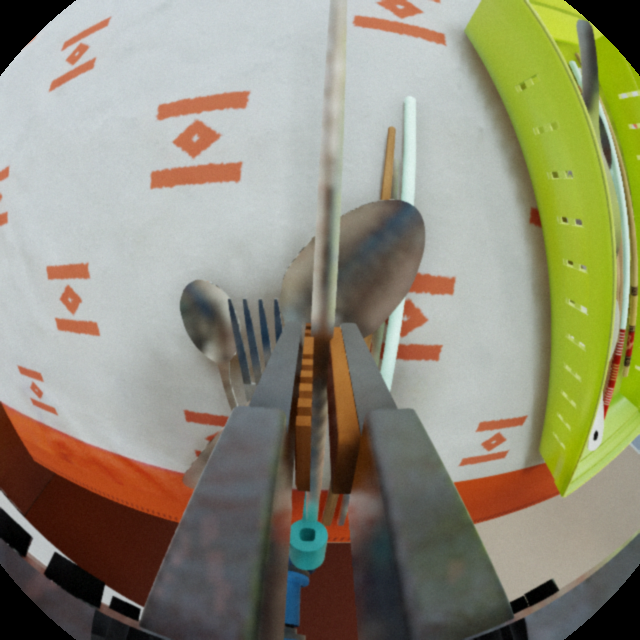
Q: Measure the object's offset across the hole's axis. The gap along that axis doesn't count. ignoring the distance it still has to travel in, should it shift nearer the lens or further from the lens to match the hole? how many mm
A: nearer the lens, 6.8 mm
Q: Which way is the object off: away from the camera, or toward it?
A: away
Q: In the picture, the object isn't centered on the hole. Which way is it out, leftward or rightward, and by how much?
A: Rightward, 1.7 mm
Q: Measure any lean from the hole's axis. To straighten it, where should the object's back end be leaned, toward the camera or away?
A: It should be leaned away from the camera.
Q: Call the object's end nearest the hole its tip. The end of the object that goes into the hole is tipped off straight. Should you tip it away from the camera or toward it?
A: toward
